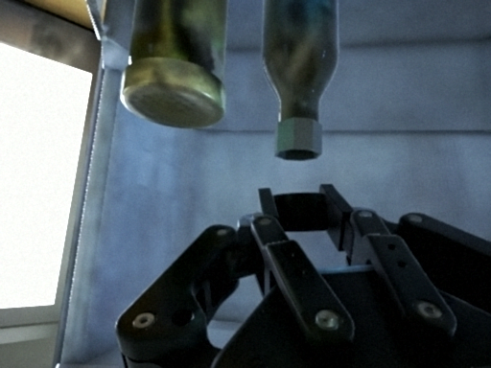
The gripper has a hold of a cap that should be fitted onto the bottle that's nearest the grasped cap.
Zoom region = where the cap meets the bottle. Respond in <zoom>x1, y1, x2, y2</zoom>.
<zoom>230, 120, 360, 250</zoom>
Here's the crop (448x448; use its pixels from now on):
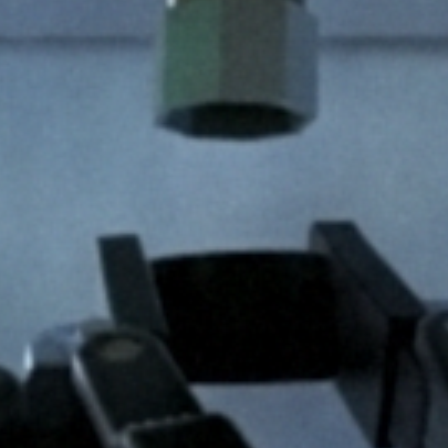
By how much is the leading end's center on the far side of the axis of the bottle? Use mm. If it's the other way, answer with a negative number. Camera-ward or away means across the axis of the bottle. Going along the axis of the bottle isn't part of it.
8.1
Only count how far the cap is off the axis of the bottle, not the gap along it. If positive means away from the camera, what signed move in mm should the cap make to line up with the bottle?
-8.1 mm
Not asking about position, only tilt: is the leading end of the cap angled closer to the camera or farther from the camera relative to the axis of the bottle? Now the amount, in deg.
closer, 3.4°
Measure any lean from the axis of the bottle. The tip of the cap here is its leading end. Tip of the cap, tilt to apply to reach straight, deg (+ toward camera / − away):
-3.4°
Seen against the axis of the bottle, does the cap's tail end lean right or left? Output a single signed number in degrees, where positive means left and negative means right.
-3.8
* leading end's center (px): (233, 258)
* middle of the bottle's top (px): (232, 122)
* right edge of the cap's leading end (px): (332, 253)
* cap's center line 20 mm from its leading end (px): (240, 383)
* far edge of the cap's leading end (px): (232, 265)
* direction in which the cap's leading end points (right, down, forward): [-0.03, -0.99, 0.13]
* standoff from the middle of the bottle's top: 20.6 mm
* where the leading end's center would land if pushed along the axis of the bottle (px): (234, 135)
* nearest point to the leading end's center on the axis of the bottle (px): (231, 251)
